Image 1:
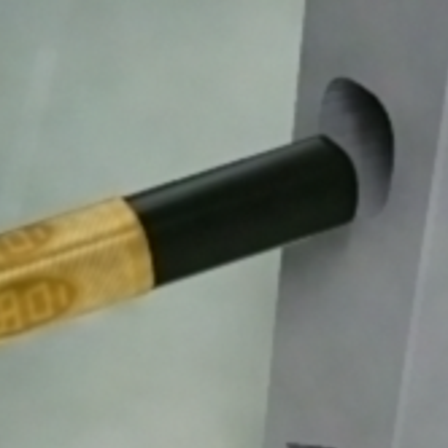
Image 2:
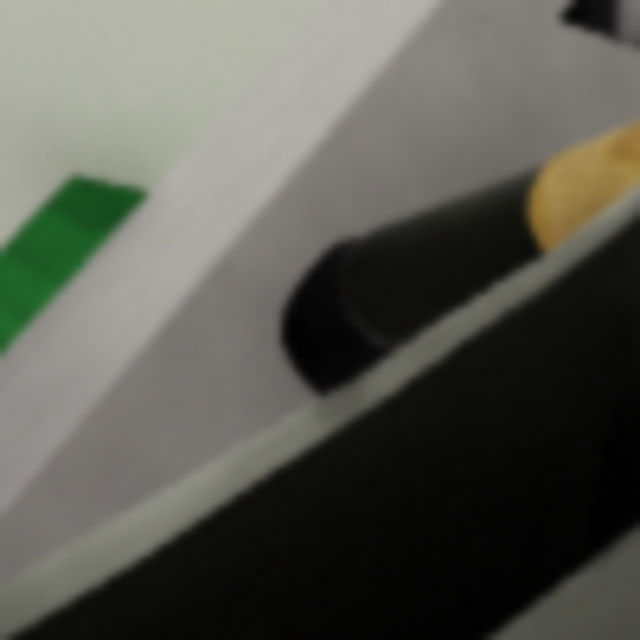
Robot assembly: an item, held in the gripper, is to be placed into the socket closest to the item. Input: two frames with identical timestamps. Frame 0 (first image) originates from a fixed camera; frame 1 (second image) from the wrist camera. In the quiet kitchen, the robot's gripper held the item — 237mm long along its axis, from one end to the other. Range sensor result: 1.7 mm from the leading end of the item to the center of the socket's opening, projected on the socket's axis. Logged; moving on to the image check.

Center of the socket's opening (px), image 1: [354, 147]
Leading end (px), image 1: [342, 176]
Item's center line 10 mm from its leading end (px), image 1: [222, 215]
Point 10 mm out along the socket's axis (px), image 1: [239, 171]
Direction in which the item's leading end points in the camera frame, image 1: [0.94, -0.32, 0.15]
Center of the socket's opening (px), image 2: [364, 328]
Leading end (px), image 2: [377, 290]
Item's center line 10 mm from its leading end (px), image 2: [488, 250]
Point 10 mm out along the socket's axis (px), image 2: [452, 300]
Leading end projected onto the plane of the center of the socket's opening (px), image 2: [363, 295]
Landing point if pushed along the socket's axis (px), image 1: [361, 172]
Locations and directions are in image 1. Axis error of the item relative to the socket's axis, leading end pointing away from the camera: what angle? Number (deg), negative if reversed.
-8
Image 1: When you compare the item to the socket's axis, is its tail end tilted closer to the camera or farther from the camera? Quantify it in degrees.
8° farther
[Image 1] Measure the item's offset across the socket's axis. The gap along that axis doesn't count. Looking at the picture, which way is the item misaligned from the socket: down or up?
Down
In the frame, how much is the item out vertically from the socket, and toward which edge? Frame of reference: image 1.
2 mm, toward the bottom edge
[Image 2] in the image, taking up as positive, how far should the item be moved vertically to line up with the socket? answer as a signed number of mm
-2 mm
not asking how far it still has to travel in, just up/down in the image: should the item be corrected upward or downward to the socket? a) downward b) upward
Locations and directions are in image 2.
a
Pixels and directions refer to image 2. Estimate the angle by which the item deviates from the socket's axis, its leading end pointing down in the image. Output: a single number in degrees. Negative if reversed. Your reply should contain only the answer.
1
